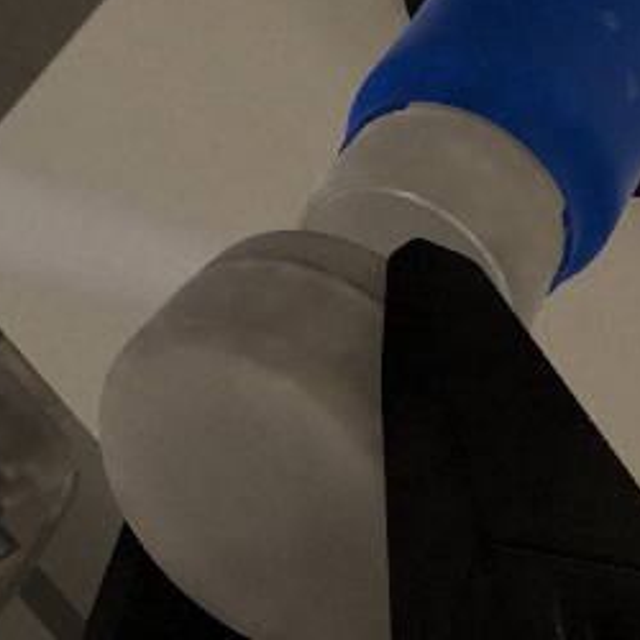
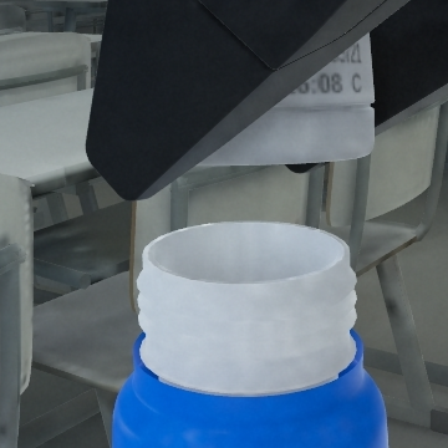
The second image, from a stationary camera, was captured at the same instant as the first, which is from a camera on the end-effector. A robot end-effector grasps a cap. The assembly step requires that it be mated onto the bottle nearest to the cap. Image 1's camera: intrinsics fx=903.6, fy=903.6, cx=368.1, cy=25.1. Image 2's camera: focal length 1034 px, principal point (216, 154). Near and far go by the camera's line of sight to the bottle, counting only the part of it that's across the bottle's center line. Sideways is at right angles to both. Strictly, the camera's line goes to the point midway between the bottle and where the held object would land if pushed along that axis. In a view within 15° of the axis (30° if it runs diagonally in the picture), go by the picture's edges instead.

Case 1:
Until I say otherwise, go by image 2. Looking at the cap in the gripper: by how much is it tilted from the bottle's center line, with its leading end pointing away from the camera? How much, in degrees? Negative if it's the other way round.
-9
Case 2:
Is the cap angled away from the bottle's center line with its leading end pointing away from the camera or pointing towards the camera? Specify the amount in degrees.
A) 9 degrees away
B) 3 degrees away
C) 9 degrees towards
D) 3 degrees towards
C
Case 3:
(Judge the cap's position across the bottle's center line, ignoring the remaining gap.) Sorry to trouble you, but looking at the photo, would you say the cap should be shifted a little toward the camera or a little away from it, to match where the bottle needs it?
away
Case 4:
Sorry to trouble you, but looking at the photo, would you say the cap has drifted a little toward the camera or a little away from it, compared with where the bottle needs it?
toward
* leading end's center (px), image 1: (336, 379)
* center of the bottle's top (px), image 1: (400, 283)
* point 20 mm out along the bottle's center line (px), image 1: (327, 396)
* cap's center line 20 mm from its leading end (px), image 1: (245, 502)
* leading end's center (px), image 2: (238, 156)
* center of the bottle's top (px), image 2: (245, 250)
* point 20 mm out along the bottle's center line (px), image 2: (243, 125)
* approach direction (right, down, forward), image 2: [0.02, 0.97, 0.22]
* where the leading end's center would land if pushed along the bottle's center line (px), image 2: (240, 255)
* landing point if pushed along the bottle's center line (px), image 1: (392, 293)
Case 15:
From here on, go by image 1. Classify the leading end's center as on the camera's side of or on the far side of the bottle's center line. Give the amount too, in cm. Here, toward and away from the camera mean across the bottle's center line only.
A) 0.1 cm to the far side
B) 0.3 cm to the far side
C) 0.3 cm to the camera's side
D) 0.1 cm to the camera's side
B
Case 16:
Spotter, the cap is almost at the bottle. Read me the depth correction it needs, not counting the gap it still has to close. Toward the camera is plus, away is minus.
+3 mm
